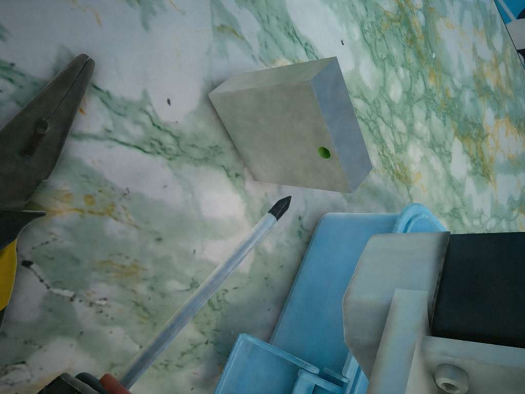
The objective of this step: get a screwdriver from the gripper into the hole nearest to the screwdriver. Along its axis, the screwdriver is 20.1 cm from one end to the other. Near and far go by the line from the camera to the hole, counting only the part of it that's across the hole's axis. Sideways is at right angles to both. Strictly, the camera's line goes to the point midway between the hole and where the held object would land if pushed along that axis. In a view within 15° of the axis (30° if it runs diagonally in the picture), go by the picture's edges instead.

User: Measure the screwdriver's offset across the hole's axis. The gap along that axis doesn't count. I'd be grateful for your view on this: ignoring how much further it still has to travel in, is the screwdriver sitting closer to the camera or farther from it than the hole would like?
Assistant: farther
